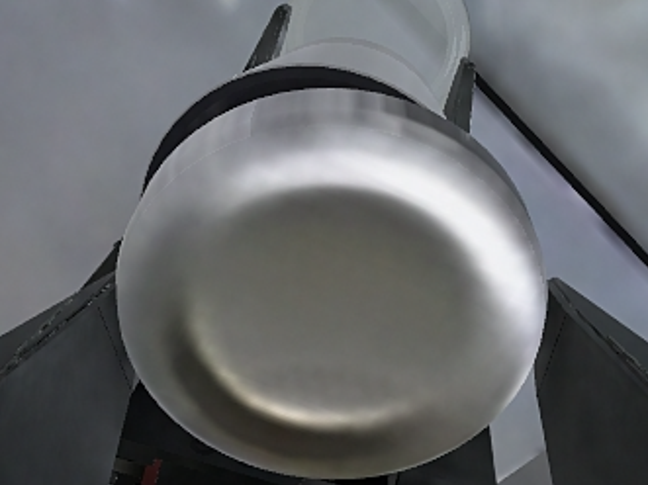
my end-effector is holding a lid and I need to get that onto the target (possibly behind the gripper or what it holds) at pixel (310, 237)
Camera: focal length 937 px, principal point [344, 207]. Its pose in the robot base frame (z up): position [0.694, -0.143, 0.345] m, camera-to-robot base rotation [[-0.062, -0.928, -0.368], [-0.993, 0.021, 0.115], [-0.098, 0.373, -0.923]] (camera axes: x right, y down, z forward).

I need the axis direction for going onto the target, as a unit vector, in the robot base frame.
[0.00, 0.00, -1.00]
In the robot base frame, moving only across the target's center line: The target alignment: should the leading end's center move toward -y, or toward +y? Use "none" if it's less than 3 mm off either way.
+y
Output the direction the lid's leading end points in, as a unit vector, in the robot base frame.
[0.11, 0.07, -0.99]
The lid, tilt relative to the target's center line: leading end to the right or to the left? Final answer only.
left
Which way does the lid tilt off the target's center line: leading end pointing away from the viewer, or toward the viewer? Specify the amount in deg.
toward, 5°
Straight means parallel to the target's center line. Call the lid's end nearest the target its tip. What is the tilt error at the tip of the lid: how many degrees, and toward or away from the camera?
5° toward the camera
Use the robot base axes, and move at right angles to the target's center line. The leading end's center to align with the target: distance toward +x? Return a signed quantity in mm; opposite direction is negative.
0
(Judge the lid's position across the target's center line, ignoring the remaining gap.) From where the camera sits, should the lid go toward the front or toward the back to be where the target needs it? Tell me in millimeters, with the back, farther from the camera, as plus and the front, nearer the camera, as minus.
+1 mm
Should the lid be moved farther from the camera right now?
Yes
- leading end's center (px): [332, 279]
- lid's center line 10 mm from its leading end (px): [330, 315]
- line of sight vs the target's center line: 25°
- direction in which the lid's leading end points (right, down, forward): [0.02, -0.47, 0.88]
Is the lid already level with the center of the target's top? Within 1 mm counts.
no
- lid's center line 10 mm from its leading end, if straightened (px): [325, 309]
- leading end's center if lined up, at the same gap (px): [297, 277]
